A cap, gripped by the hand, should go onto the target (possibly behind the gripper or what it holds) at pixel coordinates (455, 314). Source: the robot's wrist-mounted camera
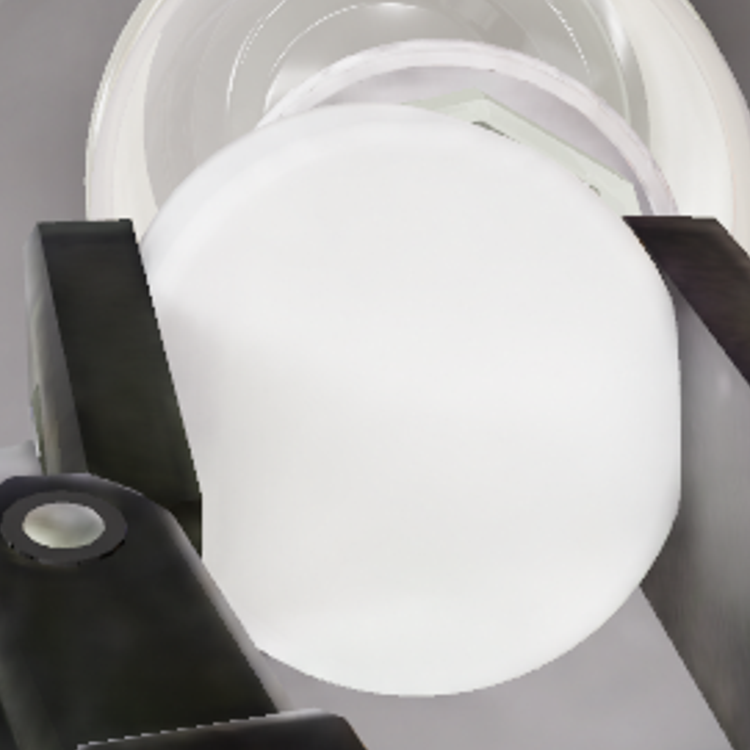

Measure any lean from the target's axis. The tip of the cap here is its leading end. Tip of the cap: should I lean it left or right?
Right.

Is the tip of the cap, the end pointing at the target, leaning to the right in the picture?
No

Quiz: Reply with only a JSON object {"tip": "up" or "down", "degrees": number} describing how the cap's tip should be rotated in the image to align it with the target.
{"tip": "up", "degrees": 2}

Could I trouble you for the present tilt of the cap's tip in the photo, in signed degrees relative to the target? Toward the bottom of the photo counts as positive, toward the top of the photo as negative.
+2°

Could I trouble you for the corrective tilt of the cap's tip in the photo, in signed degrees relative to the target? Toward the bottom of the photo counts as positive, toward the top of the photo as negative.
-2°

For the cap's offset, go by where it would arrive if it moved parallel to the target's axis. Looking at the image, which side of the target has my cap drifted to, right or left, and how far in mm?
Left, 6 mm

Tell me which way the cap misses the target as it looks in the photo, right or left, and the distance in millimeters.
Left, 6 millimeters

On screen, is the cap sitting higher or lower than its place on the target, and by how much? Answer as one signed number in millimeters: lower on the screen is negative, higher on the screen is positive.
-3 mm
